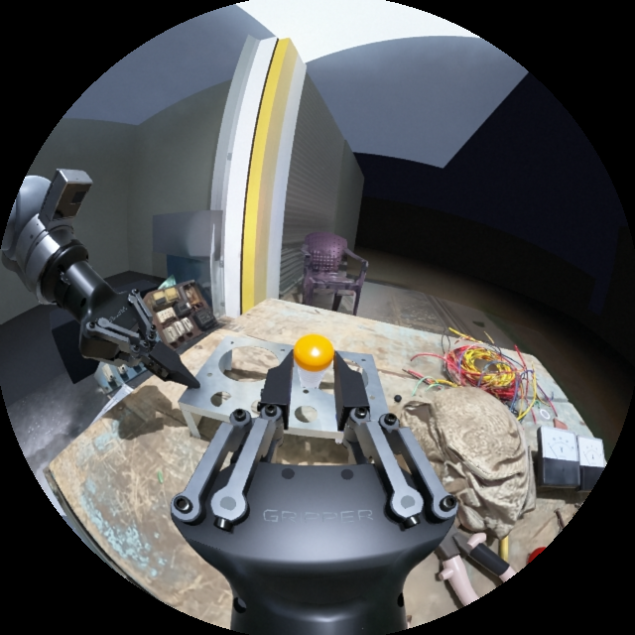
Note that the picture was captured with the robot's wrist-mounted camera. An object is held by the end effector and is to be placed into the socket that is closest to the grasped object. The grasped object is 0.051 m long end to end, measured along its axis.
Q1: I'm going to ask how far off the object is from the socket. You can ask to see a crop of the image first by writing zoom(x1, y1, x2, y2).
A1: zoom(240, 320, 390, 470)
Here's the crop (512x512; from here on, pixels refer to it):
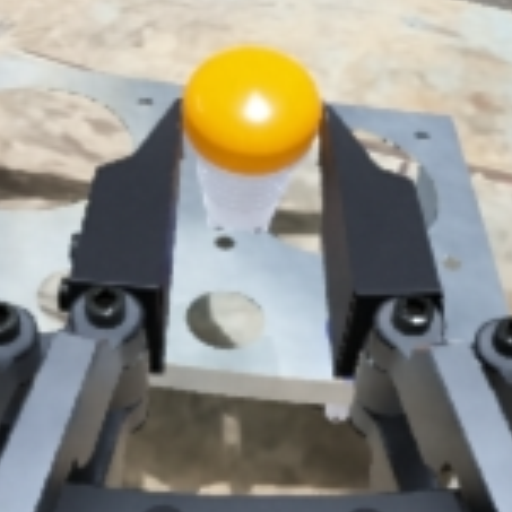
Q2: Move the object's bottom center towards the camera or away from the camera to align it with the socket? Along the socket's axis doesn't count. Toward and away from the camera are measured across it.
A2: towards
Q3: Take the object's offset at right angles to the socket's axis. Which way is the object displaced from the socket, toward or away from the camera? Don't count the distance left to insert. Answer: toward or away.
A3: away
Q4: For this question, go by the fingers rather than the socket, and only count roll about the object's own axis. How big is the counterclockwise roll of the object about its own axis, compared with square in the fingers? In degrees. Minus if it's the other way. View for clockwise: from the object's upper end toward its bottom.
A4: 0
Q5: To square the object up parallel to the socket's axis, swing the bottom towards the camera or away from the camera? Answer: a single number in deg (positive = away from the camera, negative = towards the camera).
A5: -20
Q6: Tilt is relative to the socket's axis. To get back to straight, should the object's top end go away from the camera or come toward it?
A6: Away
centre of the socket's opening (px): (225, 319)
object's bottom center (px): (238, 213)
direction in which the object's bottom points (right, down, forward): [-0.09, 0.71, 0.70]
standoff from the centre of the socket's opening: 35.1 mm
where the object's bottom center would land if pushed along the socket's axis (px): (225, 308)
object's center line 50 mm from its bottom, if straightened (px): (263, 33)
